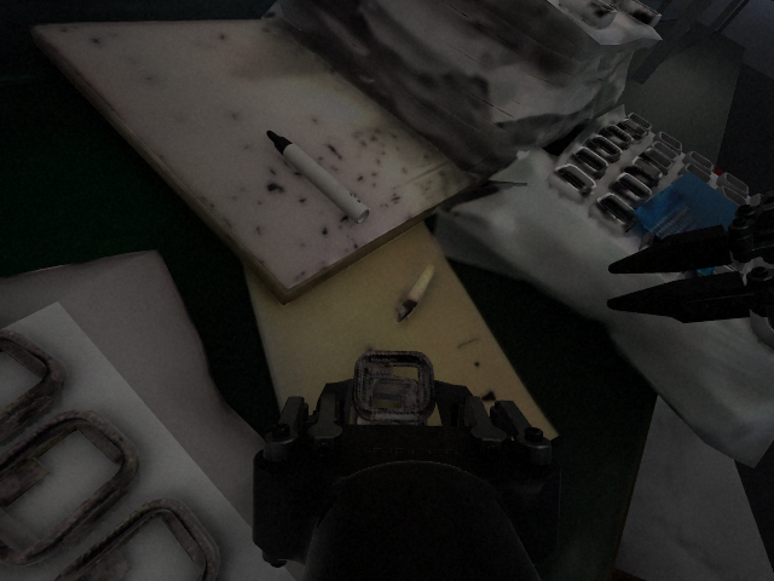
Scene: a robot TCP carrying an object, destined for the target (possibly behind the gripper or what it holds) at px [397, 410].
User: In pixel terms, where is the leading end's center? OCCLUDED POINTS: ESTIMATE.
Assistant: (393, 388)
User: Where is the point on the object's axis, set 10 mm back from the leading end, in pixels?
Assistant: (394, 381)
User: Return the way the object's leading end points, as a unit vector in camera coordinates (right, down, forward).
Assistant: [-0.03, 0.64, 0.77]
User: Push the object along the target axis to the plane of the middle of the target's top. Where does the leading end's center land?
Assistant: (388, 394)
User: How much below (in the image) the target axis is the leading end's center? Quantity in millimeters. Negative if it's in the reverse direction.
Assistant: -9.8
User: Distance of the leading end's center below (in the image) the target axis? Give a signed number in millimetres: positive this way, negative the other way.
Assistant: -9.8
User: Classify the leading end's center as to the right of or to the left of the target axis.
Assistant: left
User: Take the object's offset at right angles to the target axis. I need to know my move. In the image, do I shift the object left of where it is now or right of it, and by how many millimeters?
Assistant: Right of it, 6.3 mm
